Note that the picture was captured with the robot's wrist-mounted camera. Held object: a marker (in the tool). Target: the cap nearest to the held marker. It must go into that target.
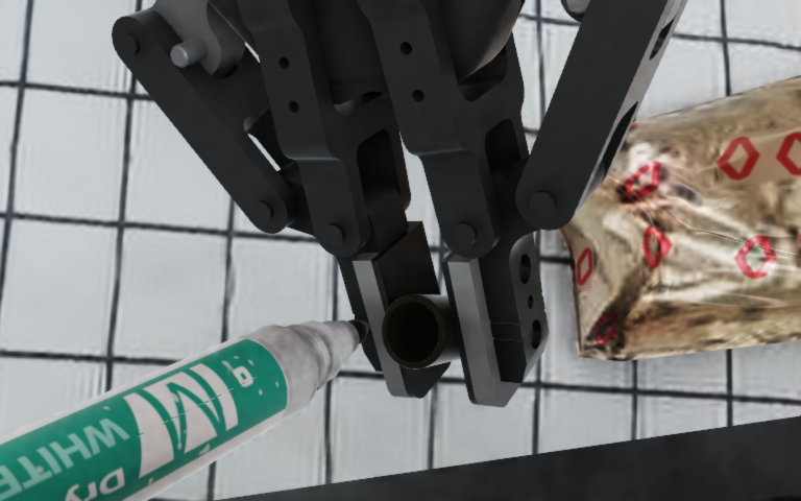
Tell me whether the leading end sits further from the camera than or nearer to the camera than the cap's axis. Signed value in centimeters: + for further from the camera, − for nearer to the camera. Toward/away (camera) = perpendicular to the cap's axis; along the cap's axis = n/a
-0.13

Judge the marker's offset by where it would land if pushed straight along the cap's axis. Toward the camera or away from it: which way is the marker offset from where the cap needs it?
Toward

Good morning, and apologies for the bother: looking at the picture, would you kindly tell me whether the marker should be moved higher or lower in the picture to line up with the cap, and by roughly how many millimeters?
Lower, by 2.1 mm

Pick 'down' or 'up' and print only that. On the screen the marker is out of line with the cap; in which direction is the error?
up

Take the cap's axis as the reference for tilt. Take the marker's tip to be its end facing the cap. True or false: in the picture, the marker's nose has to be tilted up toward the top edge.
False
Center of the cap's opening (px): [412, 331]
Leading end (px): [366, 326]
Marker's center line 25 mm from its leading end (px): [291, 363]
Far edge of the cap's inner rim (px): [386, 334]
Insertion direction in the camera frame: [0.52, 0.02, 0.86]
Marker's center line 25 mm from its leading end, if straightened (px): [287, 332]
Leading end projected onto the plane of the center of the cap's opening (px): [416, 321]
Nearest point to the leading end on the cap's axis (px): [362, 337]
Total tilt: 12°
